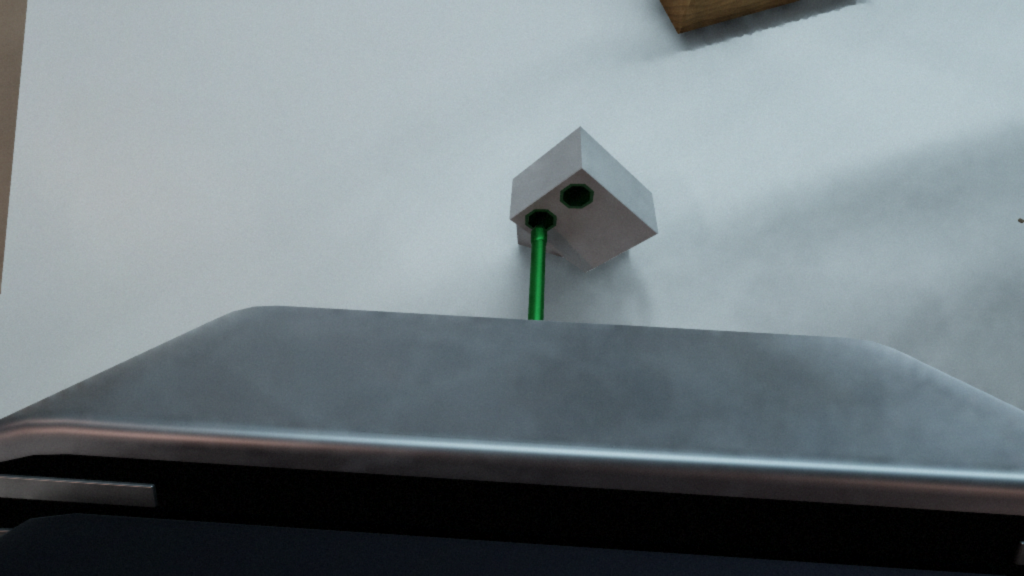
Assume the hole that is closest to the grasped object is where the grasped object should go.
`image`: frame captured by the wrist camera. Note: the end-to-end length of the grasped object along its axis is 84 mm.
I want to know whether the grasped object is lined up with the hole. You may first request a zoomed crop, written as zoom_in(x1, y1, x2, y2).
zoom_in(510, 200, 620, 310)
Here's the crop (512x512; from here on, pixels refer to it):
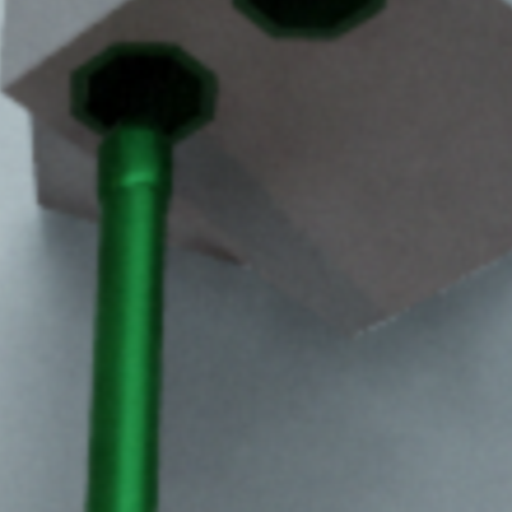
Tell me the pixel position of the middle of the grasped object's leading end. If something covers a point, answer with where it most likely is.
[136, 121]
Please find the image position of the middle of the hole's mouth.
[143, 96]
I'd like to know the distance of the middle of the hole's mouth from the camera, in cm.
18.8 cm
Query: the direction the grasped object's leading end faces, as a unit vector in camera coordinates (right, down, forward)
[0.06, -0.85, 0.53]
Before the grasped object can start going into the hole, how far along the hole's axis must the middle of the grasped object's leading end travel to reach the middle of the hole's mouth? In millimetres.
1.3 mm
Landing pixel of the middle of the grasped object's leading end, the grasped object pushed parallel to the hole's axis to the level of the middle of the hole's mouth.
[137, 110]
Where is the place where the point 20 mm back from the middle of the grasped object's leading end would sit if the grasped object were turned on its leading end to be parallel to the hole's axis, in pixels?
[130, 313]
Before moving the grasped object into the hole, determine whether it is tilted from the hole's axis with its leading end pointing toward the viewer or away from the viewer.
toward
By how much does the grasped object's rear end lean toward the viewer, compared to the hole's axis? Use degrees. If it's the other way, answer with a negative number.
-5
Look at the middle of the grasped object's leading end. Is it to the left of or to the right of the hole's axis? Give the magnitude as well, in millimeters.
left, 0.5 mm
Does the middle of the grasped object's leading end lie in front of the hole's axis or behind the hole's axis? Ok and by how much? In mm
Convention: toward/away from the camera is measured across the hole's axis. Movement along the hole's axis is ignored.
behind, 1.6 mm
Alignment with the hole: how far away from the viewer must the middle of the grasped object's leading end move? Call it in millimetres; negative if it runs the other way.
-1.6
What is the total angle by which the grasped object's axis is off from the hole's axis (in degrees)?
5°
